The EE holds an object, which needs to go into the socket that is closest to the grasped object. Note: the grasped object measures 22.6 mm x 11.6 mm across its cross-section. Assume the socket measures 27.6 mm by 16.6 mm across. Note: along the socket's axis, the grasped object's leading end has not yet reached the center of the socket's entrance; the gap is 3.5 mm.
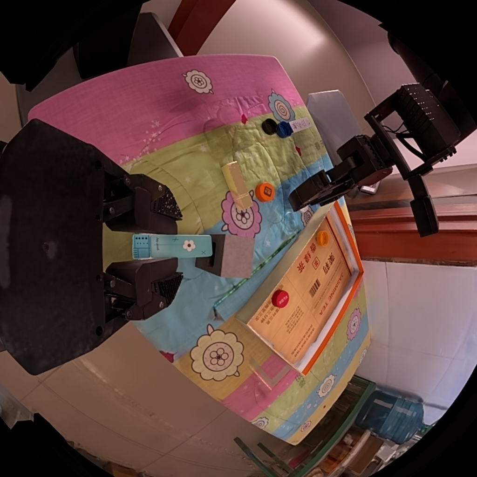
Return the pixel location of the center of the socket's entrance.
(211, 254)
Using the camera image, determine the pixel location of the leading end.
(210, 245)
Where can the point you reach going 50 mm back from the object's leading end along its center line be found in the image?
(164, 246)
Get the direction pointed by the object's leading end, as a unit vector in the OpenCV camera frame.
[0.85, 0.00, 0.53]
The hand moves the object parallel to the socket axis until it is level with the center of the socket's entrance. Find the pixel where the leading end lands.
(213, 246)
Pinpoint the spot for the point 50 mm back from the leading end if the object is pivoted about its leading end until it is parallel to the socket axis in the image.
(165, 240)
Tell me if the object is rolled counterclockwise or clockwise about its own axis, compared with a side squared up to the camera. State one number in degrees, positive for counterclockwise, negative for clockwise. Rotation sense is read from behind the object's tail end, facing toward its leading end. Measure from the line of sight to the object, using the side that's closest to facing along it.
7
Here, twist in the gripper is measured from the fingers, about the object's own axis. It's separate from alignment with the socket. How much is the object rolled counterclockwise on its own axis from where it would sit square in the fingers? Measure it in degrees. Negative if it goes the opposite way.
8
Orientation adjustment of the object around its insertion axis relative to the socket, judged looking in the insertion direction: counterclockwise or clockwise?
clockwise
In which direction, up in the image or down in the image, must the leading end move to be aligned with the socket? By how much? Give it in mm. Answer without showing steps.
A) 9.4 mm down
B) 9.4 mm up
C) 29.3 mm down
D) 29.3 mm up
A
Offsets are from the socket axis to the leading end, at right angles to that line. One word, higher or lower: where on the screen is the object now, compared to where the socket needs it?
higher
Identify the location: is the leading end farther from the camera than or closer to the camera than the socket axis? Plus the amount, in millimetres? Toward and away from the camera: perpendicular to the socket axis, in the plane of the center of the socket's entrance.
Can't tell exactly from this view: probably between 7.0 mm closer and 5.0 mm farther. I'd look again from closer, or from another side.
